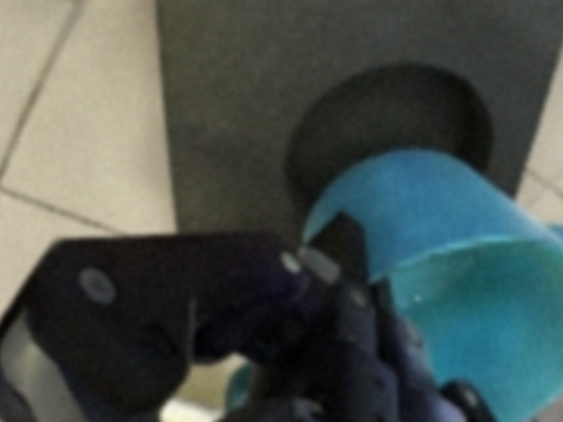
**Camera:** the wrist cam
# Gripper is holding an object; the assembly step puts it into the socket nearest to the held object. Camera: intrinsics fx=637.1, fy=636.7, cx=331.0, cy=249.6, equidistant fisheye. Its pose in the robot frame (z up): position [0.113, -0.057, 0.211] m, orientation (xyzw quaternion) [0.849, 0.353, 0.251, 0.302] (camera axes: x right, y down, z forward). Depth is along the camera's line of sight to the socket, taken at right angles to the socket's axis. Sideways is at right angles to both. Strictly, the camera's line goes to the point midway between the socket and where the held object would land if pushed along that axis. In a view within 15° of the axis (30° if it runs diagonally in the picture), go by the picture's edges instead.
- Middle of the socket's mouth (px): [392, 160]
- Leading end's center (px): [397, 227]
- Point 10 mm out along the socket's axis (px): [400, 177]
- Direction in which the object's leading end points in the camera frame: [-0.19, -0.65, 0.73]
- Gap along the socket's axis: 14.4 mm
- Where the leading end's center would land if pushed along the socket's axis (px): [386, 201]
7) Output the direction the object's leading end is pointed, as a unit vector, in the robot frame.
[0.06, -0.01, -1.00]
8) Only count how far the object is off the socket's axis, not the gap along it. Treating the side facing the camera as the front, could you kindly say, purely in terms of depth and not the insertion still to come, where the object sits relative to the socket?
Behind it
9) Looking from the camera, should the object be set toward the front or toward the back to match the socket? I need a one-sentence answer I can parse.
It should be set toward the front.
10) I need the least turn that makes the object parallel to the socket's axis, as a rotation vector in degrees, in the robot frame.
[1, 3, 0]
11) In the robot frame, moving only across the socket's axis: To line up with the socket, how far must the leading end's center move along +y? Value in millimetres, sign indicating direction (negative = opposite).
12.8
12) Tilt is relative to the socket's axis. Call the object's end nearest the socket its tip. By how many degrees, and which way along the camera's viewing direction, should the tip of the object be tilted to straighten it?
3° toward the camera
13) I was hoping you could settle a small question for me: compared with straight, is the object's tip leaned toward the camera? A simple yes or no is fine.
No
